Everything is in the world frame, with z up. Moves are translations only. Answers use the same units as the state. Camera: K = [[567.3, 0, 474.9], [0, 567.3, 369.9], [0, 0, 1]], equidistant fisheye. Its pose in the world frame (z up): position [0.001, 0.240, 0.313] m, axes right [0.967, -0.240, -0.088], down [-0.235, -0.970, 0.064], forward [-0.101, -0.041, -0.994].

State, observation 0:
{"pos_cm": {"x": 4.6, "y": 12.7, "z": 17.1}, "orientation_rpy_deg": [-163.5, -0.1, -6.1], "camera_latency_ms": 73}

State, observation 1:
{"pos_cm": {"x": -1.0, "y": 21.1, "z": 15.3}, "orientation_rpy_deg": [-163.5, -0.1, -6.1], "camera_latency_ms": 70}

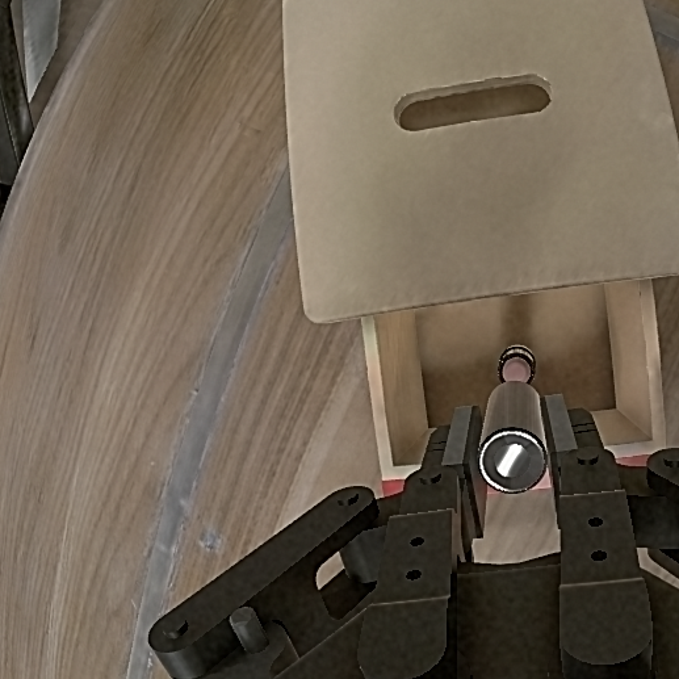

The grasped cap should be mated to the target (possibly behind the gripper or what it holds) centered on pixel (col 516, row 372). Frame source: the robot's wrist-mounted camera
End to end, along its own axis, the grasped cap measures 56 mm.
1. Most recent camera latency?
70 ms
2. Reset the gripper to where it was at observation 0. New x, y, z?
{"x": 4.6, "y": 12.7, "z": 17.1}
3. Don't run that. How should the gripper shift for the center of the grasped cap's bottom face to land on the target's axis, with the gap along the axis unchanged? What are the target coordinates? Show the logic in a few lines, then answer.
Now at {"x": -1.0, "y": 21.1, "z": 15.3}
Move by {"x": 0.2, "y": 0.9, "z": 0.0}
x: -1.0 + 0.2 = -0.8
y: 21.1 + 0.9 = 22.0
z: 15.3 + 0.0 = 15.3
So: {"x": -0.8, "y": 22.0, "z": 15.3}
